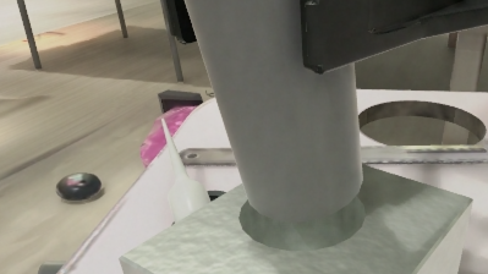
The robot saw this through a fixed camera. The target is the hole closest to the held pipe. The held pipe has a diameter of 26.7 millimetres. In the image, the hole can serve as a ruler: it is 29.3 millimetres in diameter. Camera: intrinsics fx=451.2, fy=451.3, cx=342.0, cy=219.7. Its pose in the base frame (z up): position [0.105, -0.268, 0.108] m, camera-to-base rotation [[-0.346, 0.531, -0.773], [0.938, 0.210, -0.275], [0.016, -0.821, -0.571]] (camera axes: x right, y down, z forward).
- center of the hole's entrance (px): (302, 211)
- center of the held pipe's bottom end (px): (304, 180)
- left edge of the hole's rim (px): (238, 214)
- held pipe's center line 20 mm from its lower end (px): (289, 102)
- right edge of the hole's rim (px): (365, 209)
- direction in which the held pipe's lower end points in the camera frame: [0.09, 0.71, 0.70]
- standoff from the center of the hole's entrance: 7.5 mm
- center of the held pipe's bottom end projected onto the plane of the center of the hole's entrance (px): (305, 208)
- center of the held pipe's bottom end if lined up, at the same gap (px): (301, 184)

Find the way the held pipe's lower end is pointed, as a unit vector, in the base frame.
[-0.19, 0.04, -0.98]

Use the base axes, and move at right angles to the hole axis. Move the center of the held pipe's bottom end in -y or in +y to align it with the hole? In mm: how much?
0.2 mm +y

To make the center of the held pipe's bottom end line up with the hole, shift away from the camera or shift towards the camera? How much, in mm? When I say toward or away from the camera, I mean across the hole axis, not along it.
1.6 mm towards

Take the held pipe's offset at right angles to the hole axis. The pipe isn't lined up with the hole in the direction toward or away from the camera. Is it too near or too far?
Too far

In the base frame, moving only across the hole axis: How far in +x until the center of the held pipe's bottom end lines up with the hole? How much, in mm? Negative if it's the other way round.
1.6

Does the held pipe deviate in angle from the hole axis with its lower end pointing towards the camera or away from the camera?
away

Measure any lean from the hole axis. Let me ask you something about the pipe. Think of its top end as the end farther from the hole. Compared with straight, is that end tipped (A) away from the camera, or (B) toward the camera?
B

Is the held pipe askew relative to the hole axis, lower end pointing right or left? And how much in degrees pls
7° right

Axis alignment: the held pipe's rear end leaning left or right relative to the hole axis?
left
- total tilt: 11°
